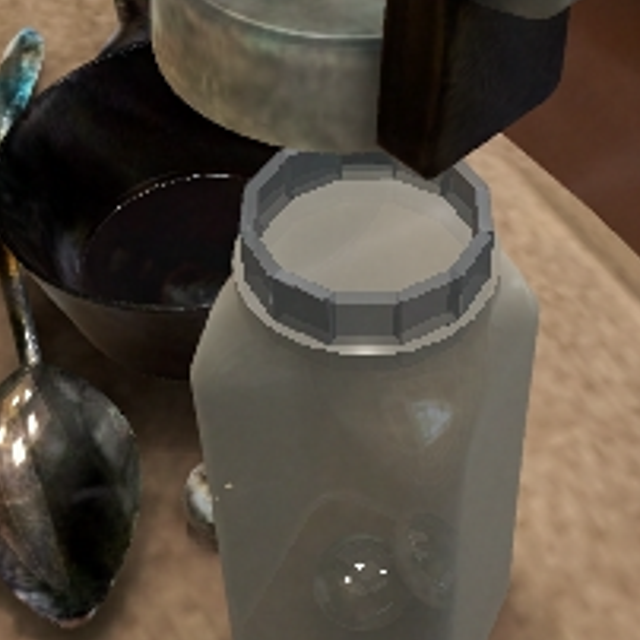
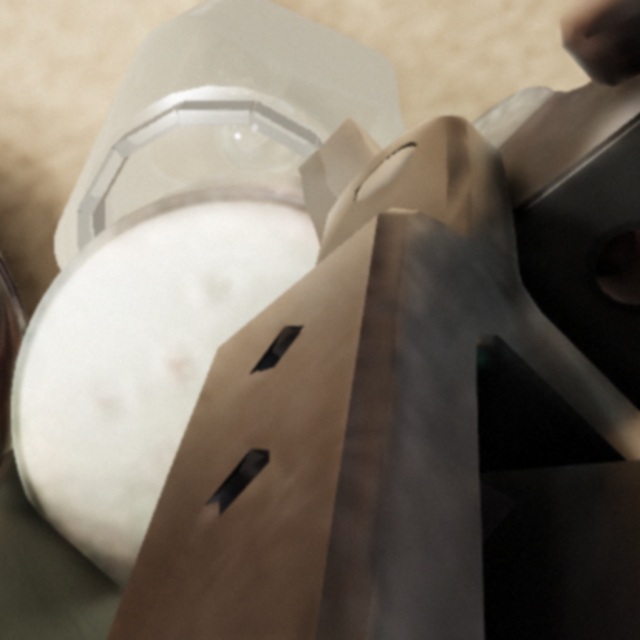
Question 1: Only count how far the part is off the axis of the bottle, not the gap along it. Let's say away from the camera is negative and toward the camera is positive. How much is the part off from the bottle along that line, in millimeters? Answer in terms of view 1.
+6.0 mm

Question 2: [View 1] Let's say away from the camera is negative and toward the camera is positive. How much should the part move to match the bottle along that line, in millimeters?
-6.0 mm

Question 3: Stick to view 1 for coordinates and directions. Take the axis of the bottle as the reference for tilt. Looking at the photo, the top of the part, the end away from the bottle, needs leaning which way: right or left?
left

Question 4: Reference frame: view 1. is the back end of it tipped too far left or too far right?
right

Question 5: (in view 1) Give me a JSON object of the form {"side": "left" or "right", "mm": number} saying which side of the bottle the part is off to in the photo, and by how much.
{"side": "left", "mm": 4.6}

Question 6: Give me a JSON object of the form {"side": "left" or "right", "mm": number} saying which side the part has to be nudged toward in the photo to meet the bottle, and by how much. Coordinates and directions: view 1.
{"side": "right", "mm": 4.6}
